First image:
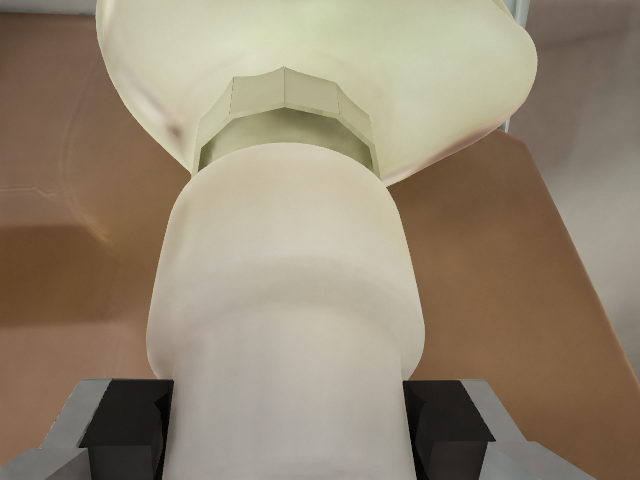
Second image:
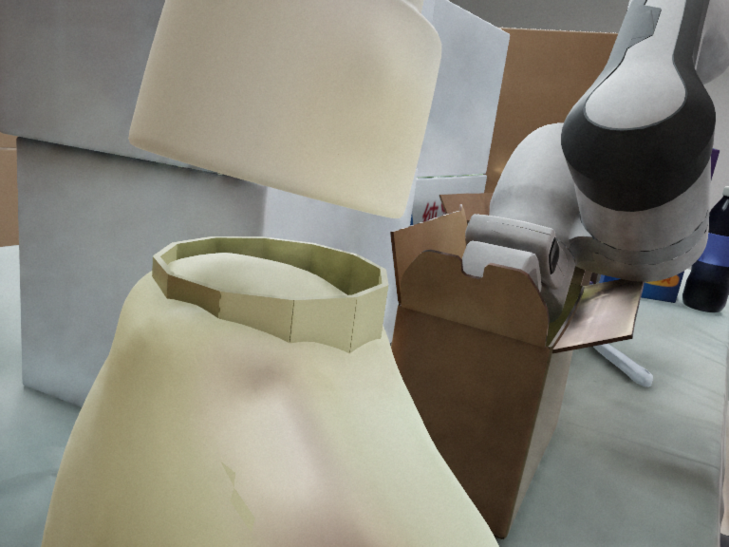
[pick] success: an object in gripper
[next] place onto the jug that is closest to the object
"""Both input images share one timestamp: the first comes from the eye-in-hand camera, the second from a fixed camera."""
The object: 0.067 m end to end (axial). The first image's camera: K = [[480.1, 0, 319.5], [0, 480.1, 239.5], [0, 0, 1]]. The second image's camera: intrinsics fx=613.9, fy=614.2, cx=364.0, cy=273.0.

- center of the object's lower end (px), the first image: x=286, y=240
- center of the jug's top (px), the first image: x=287, y=182
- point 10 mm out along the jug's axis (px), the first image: x=287, y=209
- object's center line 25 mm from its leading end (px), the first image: x=287, y=316
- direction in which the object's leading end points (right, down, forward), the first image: [-0.06, -0.64, 0.76]
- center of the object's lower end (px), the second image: x=270, y=183
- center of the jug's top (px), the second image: x=275, y=262
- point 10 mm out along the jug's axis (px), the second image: x=279, y=218
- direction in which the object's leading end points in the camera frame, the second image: [-0.27, 0.96, 0.12]
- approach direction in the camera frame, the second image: [-0.13, 0.96, 0.25]
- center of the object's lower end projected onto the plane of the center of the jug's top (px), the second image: x=262, y=264
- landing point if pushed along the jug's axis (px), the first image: x=286, y=191
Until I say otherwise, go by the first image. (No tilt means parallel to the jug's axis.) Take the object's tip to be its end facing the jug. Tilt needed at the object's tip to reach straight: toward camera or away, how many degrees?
Toward, 11.2°
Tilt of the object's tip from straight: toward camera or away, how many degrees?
Away, 11.2°
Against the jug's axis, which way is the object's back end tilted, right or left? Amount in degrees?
0.5° right
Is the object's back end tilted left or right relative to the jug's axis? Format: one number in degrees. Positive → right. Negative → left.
0.5
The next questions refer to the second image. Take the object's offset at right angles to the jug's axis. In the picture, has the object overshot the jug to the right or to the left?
It has overshot to the left.
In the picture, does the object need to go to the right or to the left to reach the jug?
It needs to go to the right.
